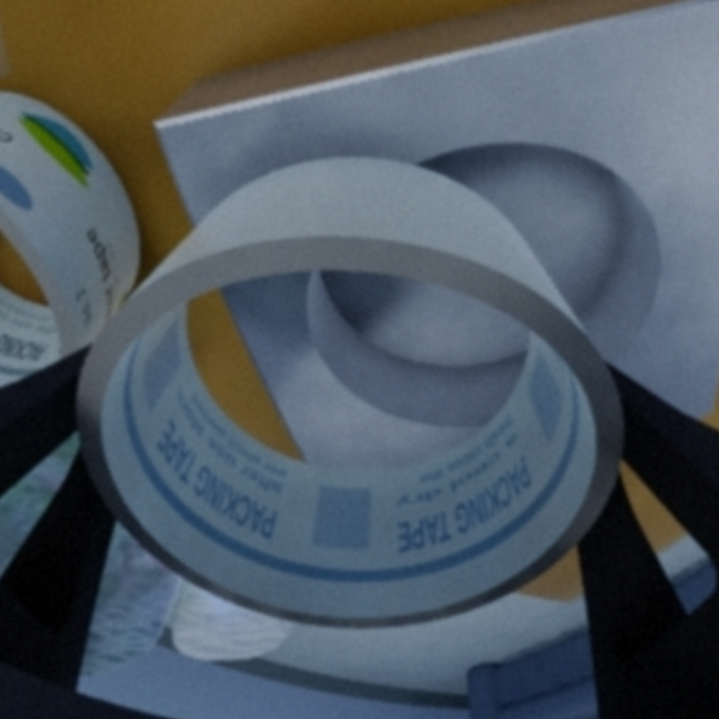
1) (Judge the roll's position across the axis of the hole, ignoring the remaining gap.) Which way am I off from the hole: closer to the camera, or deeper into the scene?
Closer to the camera.
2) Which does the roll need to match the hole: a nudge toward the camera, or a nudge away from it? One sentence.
It needs a nudge away from the camera.
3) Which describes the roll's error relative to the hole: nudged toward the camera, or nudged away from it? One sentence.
It's nudged toward the camera.
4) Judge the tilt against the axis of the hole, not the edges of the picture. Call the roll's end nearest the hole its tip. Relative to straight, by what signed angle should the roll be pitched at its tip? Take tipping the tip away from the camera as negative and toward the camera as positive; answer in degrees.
+11°
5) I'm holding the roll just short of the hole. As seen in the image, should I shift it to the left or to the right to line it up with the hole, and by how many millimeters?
To the right, 31.6 mm
